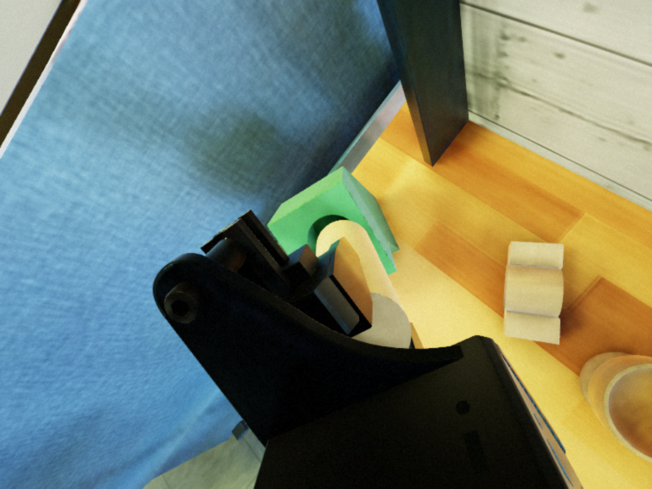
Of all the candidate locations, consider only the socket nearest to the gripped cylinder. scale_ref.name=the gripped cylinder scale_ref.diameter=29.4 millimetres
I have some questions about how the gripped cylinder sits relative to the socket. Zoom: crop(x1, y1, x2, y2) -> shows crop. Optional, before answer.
crop(290, 190, 420, 320)
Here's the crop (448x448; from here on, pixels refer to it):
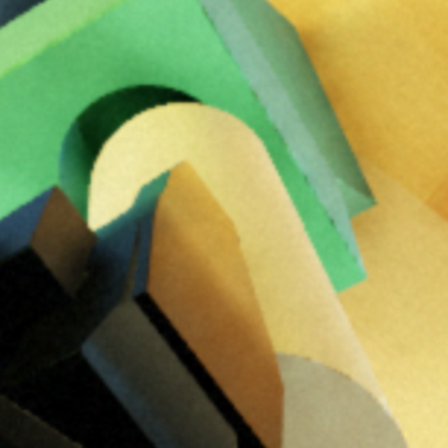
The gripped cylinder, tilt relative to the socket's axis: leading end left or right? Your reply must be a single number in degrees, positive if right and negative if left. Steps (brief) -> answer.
Leading end at [183, 193]
10 mm back along its center line: [187, 214]
If it were straight, that would be at [182, 219]
The difference has a component of 4.1 px right
At about 6.71 px/mm, that's 4.1 / 6.71 = 0.6 mm
Its back end leans asin(0.6 / 10) = 3° that way, so its leading end points left
=> -3
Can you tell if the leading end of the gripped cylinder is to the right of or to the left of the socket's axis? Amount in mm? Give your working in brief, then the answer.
Leading end at [183, 193], socket at [148, 171]
Gap along the axis ≈ 11.9 mm
Pushed straight in, it lands at [183, 167]
Its miss has a component of 35.3 px right
Scale that way ≈ 6.0 px/mm
Offset = 35.3 / 6.0 = 5.9 mm
=> Right, 5.9 mm
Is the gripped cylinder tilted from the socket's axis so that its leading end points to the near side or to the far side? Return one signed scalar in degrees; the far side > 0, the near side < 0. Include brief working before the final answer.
Leading end at [183, 193]
10 mm back along its center line: [187, 214]
If it were straight, that would be at [182, 219]
The difference has a component of 5.3 px to the near side
At about 6.15 px/mm, that's 5.3 / 6.15 = 0.9 mm
Its back end leans asin(0.9 / 10) = 5° that way, so its leading end points to the far side
=> 5
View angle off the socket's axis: 21°
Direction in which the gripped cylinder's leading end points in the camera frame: [-0.01, -0.29, 0.96]
